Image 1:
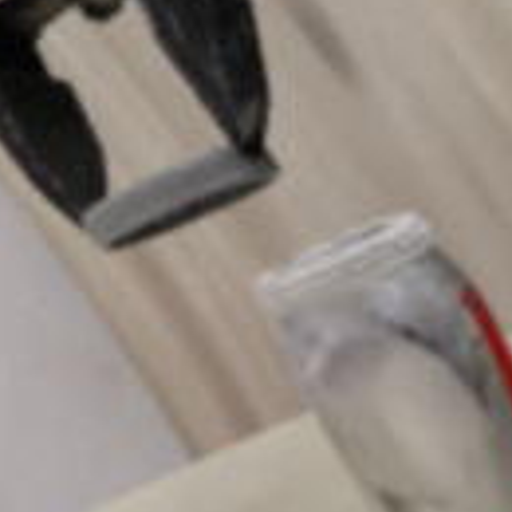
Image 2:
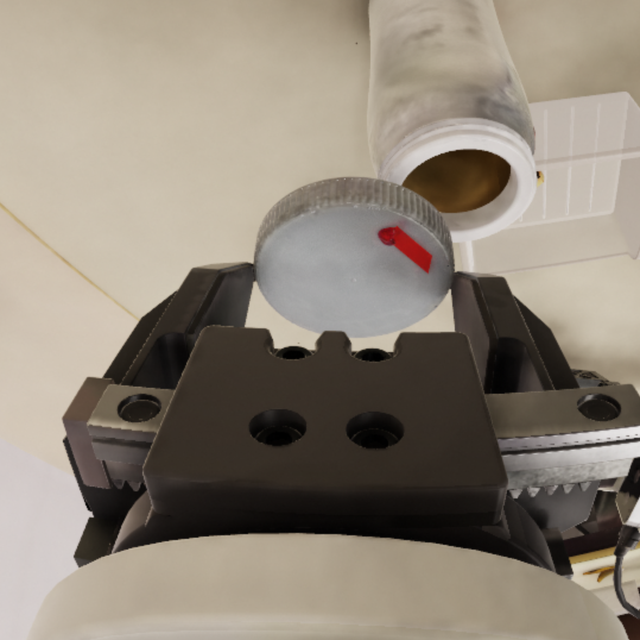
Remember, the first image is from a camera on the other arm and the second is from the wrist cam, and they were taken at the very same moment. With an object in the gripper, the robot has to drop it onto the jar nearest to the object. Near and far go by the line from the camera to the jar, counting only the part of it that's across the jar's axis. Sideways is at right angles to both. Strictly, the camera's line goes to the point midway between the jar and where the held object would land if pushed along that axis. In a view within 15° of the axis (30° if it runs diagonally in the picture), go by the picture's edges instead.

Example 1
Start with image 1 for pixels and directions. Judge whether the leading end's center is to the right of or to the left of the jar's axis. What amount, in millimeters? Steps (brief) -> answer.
Leading end at (191, 212), jar at (334, 245)
Gap along the axis ≈ 20.0 mm
Pushed straight on, it lands at (239, 284)
Its miss has a component of 101.6 px to the left
Scale that way ≈ 3.96 px/mm
Offset = 101.6 / 3.96 = 25.7 mm
Final answer: Left, 25.7 mm

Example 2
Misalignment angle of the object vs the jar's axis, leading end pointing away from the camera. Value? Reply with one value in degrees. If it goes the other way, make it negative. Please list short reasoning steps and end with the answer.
If it were straight, the object would be seen about 90° from end-on
It's seen about 95° from end-on
Its rear end leans 95 - 90 = 5° further from the camera, so its leading end points nearer to the camera
Final answer: -5

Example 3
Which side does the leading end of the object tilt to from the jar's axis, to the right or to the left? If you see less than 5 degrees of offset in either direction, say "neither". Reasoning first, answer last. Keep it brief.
Leading end at (191, 212)
10 mm back along its center line: (168, 176)
If it were straight, that would be at (165, 177)
The difference has a component of 2.2 px to the right
At about 3.91 px/mm, that's 2.2 / 3.91 = 0.6 mm
Its rear end leans asin(0.6 / 10) = 3° that way, so its leading end points to the left
Final answer: neither

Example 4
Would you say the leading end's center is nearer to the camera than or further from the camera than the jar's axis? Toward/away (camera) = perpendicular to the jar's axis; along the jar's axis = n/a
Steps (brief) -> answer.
Image 1: leading end at (191, 212), jar at (334, 245)
Image 2: leading end at (354, 253), jar at (459, 194)
Let g be the gap along the axis, d the offset away from image 1's camera, and s the offset to the right in image 1
s ≈ -25.6 mm
In image 1 it looks 20.9 mm out along the axis: 1.0 g + 0.07 d = 20.9
In image 2 it looks 11.0 mm out along the axis: 0.72 g - 0.65 d - 0.22 s = 11.0
Solving: g = 19.9 mm, d = 13.8 mm
Final answer: Further

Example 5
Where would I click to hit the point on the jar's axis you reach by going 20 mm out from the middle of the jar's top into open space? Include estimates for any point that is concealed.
(283, 167)

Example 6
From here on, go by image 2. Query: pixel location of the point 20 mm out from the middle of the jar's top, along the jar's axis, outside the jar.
(467, 249)

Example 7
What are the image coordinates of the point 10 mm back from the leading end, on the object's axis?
(353, 281)

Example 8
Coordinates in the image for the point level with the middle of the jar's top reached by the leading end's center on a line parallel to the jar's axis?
(355, 197)
